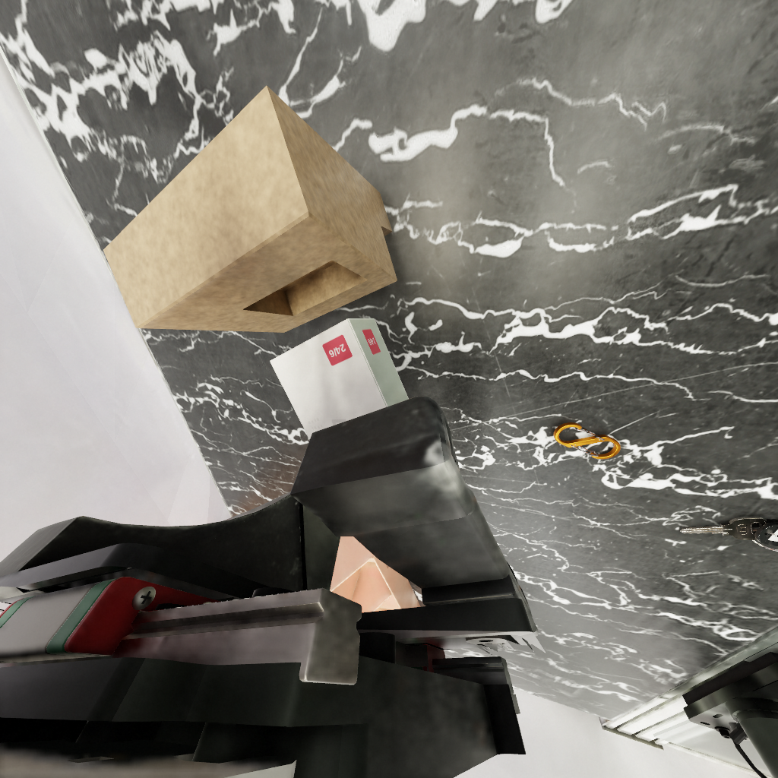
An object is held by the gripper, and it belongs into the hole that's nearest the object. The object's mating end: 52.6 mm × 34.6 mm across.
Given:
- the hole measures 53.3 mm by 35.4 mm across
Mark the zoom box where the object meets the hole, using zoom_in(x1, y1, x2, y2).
zoom_in(150, 260, 410, 520)
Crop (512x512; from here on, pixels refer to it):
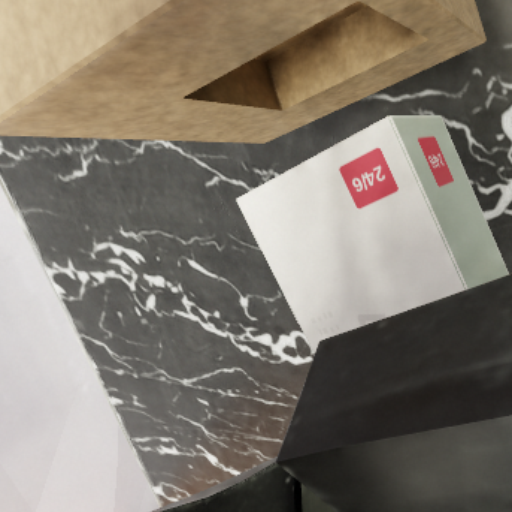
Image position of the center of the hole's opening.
(312, 67)
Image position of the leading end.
(342, 154)
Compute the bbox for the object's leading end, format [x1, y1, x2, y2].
[234, 114, 441, 199]
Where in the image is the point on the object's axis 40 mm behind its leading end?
(402, 281)
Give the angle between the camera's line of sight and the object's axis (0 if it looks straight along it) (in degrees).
81°
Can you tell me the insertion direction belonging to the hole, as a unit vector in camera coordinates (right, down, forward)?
[-0.30, -0.95, -0.10]
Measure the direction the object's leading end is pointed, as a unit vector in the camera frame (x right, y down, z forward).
[-0.40, -0.90, -0.14]
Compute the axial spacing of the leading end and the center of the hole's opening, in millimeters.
21.4 mm
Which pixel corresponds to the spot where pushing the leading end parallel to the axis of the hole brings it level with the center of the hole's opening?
(317, 80)
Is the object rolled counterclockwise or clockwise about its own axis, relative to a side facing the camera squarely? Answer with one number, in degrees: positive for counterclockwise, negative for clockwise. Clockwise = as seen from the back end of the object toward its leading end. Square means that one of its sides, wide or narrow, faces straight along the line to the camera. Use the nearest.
31
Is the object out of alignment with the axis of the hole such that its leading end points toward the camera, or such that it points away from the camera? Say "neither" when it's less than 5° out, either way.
neither
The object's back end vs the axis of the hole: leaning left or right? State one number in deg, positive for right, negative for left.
7
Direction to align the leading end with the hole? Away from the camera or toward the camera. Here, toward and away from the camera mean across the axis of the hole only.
Toward
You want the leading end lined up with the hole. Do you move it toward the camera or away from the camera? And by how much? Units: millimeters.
Toward, 10.8 mm
